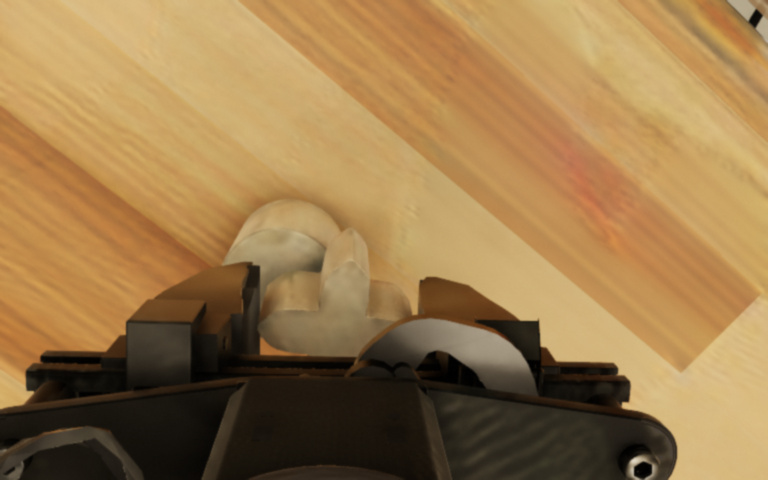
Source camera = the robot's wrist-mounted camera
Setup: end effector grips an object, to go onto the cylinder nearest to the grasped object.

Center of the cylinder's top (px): (280, 286)
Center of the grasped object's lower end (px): (339, 295)
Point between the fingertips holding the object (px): (338, 314)
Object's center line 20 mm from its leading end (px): (338, 327)
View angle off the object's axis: 20 deg
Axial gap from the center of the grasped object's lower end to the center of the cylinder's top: 0.002 m
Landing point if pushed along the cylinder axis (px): (339, 291)
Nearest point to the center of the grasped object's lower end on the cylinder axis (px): (279, 289)
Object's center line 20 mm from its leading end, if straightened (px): (336, 327)
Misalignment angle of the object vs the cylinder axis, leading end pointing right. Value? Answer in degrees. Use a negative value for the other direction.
-1
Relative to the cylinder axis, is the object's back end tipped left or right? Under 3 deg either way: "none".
none
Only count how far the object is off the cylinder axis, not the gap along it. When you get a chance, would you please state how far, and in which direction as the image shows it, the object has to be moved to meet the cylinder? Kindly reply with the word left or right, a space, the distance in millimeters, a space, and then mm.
left 14 mm
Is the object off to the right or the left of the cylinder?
It's off to the right.
